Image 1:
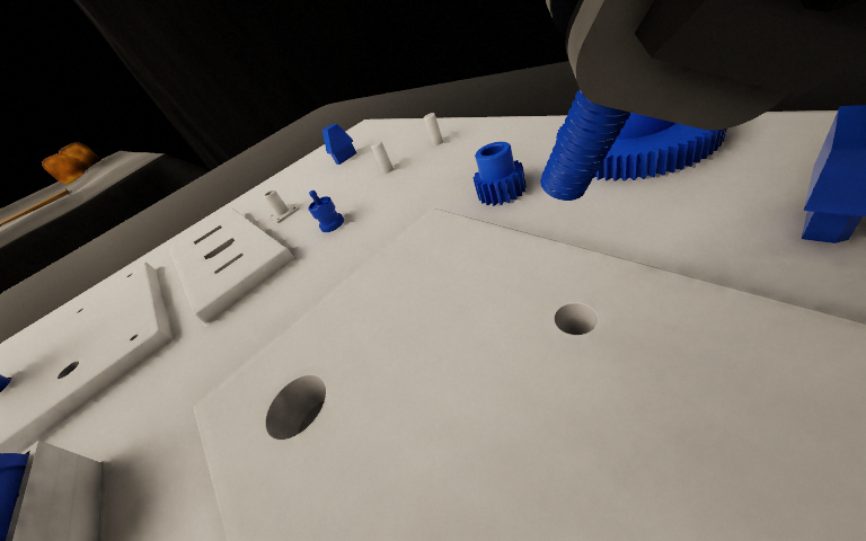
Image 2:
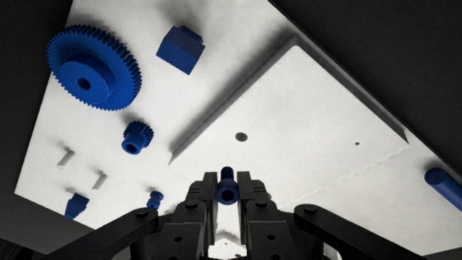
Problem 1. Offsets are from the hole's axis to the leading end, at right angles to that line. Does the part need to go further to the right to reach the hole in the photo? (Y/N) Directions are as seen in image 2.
Y
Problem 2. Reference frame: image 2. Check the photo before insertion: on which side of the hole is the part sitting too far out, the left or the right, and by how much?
The left, 4.3 mm
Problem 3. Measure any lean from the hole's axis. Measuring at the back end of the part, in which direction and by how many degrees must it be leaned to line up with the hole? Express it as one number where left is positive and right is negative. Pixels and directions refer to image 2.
+7°
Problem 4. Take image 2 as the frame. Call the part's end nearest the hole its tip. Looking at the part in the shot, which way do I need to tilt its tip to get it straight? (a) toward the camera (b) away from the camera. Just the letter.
a
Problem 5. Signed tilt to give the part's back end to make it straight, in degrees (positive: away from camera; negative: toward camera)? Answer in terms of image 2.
+26°
